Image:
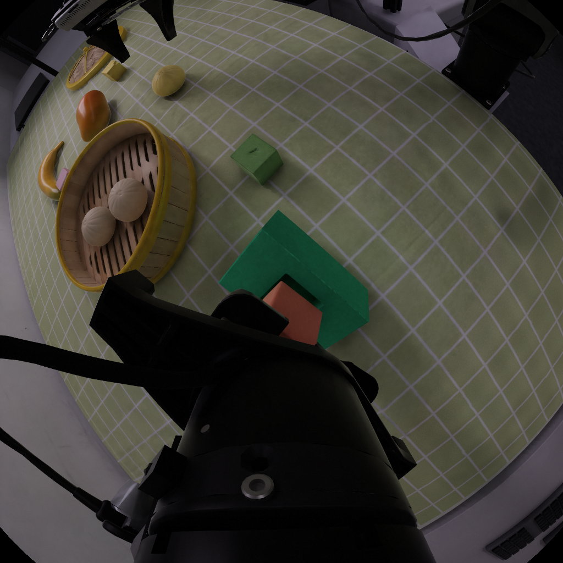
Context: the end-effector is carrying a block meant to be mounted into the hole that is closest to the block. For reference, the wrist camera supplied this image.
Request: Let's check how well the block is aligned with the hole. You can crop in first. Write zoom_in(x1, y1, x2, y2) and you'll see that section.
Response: zoom_in(220, 220, 360, 360)
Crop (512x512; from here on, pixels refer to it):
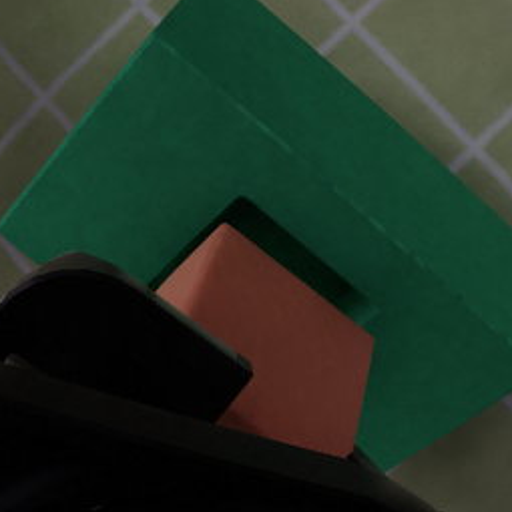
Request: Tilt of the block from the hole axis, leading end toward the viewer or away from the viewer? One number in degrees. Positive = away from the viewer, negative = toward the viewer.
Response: 0
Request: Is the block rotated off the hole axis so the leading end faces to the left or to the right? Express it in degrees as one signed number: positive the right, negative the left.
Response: 0
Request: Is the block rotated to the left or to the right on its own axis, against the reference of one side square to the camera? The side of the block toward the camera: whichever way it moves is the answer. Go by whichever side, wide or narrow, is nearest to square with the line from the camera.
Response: right
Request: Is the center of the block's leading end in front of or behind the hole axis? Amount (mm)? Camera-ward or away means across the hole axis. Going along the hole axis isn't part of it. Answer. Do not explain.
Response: 6.8 mm in front
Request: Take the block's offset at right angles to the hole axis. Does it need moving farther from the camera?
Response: Yes.
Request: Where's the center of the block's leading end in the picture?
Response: x=242, y=335
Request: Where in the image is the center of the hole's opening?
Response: x=253, y=304
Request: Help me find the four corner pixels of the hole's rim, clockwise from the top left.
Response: x=132, y=297, x=241, y=192, x=382, y=310, x=263, y=399
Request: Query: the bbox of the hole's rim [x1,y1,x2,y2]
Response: [132, 192, 382, 399]
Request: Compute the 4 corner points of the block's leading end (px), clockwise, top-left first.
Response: x=223, y=220, x=377, y=339, x=258, y=432, x=117, y=330
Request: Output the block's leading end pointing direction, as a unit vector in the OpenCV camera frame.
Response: [0.25, -0.53, 0.81]
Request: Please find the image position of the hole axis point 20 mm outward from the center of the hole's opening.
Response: x=229, y=369
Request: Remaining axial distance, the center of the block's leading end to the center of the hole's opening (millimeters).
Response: 17.6 mm
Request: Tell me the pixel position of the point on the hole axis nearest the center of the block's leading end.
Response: x=232, y=361
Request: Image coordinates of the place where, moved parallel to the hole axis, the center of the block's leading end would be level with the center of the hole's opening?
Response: x=263, y=279
